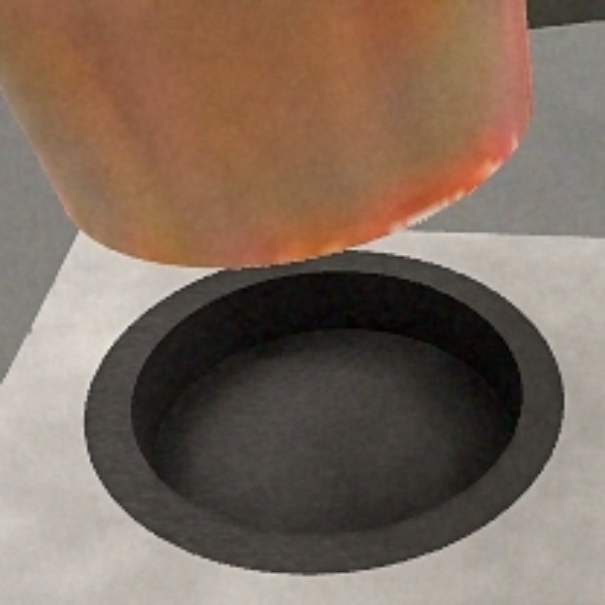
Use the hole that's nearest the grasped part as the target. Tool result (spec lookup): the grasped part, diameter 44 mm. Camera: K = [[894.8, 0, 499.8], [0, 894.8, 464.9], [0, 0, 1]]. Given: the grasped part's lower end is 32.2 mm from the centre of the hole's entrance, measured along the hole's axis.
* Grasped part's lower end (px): [299, 128]
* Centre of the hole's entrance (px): [332, 384]
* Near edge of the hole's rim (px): [348, 532]
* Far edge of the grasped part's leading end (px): [290, 35]
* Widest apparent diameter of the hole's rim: 392 px
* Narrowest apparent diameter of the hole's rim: 262 px
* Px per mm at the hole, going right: 8.5
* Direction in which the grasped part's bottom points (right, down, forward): [0.11, 0.66, 0.74]
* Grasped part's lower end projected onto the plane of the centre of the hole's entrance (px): [327, 383]
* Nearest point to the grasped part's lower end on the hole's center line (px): [305, 128]

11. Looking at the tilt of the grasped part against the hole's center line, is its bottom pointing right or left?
Right

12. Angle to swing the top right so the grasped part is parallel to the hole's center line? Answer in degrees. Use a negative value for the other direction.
10

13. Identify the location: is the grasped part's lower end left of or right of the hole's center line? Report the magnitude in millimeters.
Left, 1 mm
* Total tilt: 10°
